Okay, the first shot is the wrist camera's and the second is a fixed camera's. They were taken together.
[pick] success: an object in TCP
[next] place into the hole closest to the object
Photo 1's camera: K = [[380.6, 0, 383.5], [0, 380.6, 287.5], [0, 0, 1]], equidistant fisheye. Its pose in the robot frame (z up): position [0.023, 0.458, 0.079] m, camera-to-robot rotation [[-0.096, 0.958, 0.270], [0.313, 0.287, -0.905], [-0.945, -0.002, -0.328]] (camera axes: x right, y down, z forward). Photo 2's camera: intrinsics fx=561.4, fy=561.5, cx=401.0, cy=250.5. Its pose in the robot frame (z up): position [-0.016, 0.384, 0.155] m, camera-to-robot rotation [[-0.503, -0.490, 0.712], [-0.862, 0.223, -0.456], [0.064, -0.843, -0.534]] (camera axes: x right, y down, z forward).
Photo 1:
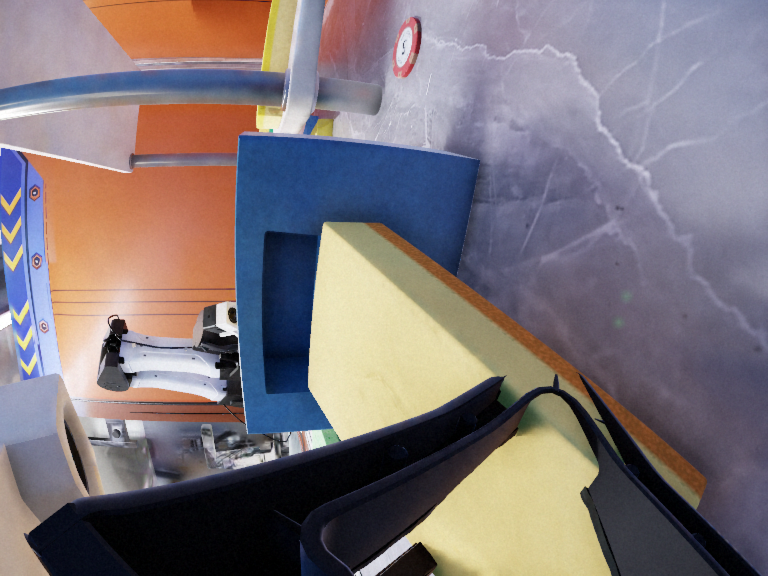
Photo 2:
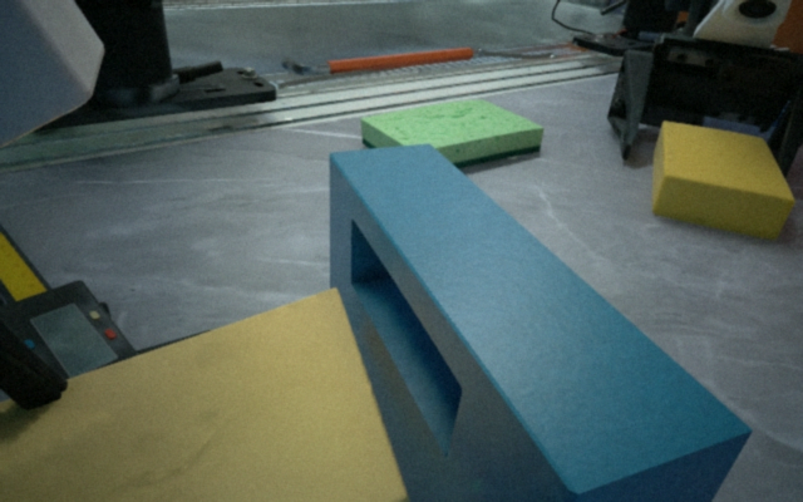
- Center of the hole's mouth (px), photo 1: [292, 321]
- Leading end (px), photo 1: [339, 310]
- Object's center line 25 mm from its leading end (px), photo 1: [374, 352]
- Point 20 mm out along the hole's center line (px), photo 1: [298, 352]
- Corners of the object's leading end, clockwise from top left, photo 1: [319, 221], [382, 218], [355, 374], [306, 387]
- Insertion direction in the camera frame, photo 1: [-0.30, -0.42, 0.86]
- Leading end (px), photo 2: [376, 397]
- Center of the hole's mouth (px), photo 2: [393, 321]
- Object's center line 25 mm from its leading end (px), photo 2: [278, 433]
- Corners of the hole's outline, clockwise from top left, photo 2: [351, 216], [462, 385], [449, 463], [350, 282]
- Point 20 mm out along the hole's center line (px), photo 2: [314, 338]
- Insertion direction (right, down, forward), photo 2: [0.93, -0.15, 0.35]
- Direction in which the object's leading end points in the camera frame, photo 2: [0.94, -0.31, 0.13]
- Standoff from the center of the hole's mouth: 7 mm
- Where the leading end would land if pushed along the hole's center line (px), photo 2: [401, 391]
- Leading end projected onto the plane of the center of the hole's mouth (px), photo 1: [336, 301]
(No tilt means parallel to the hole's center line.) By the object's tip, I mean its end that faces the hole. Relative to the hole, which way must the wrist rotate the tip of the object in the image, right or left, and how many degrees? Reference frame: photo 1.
Right, 13 degrees
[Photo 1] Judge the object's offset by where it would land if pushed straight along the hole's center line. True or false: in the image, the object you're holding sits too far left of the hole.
False
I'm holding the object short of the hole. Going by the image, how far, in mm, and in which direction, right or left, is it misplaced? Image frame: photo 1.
18 mm, right
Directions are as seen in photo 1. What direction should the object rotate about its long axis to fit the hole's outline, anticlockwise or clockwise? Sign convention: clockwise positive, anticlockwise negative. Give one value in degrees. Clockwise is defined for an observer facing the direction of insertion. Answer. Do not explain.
0
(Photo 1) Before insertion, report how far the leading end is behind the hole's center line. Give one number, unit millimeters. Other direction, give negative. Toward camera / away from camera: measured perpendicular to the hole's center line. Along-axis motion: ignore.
-3
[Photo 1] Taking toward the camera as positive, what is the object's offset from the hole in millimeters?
3 mm
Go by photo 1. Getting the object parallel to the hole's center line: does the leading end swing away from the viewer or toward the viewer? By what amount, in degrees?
9° away
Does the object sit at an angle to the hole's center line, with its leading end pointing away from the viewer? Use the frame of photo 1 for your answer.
No
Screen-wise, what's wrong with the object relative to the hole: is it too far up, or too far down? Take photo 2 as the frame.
It's too far down on the screen.
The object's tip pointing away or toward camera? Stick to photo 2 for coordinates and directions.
toward
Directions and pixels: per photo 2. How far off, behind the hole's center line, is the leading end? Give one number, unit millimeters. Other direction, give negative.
6
